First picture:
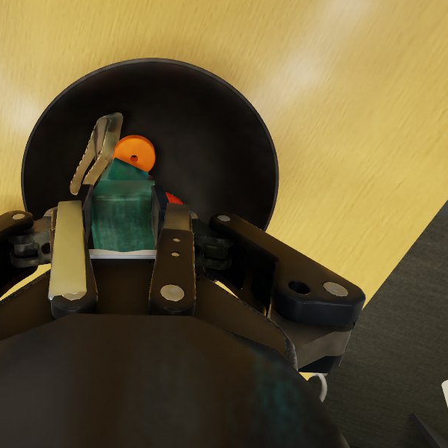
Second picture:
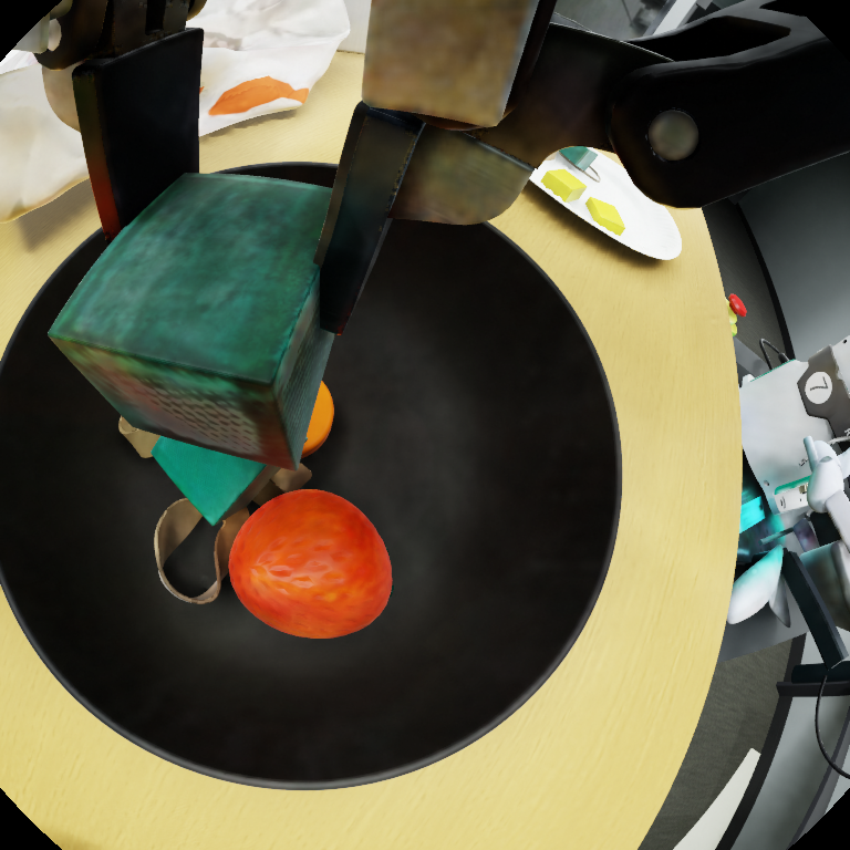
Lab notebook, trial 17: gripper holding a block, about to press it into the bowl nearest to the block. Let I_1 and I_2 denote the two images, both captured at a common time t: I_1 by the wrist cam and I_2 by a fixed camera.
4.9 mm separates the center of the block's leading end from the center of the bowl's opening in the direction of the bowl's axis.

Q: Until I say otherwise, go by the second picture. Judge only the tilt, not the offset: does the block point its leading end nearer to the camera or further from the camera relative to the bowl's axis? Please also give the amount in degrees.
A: 3 degrees nearer
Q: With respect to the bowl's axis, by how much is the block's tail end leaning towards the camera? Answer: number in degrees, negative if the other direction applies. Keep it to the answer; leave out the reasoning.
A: -3
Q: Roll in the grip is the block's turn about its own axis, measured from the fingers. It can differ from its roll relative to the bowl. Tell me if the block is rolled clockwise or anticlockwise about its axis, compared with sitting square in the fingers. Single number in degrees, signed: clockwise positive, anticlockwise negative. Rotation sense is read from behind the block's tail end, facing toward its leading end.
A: -5
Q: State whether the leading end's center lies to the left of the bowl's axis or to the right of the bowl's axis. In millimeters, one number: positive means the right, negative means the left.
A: -12.4
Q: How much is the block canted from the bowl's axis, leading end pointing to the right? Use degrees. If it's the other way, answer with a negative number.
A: 2
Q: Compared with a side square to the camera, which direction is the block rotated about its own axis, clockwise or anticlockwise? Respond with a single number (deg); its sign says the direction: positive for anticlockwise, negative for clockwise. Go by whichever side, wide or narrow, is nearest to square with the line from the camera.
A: -35
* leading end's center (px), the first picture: [129, 207]
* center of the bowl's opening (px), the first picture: [146, 197]
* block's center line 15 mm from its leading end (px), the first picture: [126, 217]
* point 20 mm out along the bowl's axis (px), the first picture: [146, 211]
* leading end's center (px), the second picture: [239, 361]
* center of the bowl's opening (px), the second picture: [299, 368]
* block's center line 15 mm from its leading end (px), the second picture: [225, 311]
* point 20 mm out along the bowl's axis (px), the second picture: [300, 309]
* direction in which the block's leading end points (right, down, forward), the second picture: [-0.24, 0.41, 0.88]
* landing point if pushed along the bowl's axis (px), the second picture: [242, 373]
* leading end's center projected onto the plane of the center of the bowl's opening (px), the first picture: [129, 204]
